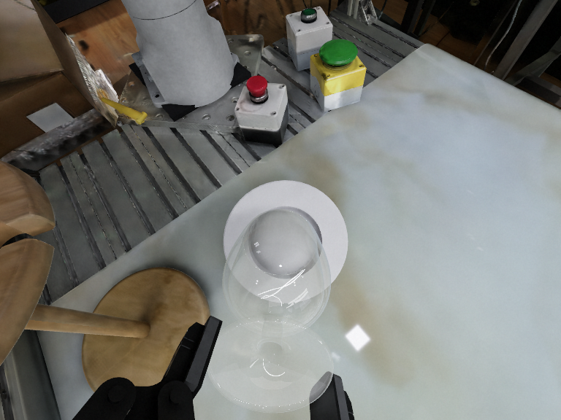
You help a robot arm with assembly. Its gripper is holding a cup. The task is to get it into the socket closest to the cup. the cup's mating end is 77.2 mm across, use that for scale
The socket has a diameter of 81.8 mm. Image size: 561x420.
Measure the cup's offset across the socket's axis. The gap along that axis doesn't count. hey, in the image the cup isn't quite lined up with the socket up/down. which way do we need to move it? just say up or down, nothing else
down

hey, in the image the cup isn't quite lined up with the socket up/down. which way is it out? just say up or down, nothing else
up

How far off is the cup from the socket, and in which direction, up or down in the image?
6.3 mm up

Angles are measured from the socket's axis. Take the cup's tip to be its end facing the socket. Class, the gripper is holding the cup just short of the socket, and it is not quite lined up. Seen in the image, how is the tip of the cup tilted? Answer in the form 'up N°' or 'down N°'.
up 15.4°

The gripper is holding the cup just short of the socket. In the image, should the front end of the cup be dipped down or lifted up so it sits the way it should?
down

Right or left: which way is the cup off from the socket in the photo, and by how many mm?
Left, 5.2 mm
